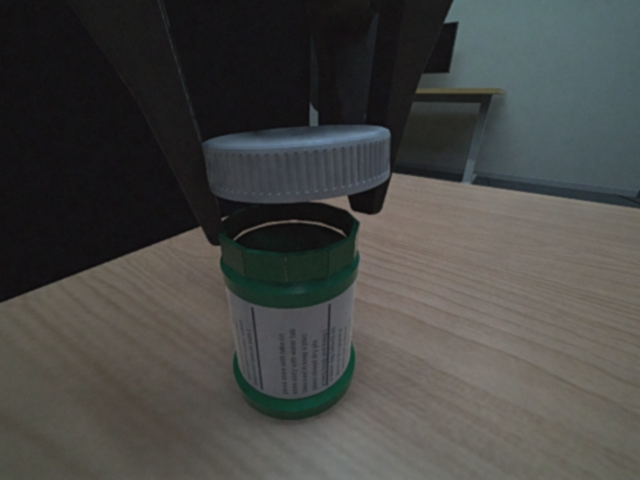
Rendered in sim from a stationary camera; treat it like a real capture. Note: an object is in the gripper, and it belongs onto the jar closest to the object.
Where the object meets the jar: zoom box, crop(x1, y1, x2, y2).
crop(160, 0, 490, 330)
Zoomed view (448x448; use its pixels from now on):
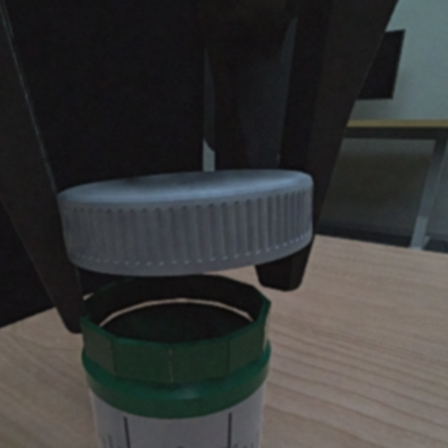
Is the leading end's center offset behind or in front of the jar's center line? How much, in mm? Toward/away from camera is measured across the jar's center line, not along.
0.3 mm behind
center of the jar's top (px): (177, 301)
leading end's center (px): (190, 237)
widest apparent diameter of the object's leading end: 245 px
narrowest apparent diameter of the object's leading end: 57 px
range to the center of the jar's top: 7.3 cm
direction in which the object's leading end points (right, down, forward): [0.06, 0.90, 0.43]
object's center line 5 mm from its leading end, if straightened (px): (190, 208)
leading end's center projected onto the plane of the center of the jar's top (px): (191, 300)
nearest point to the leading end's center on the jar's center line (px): (174, 238)
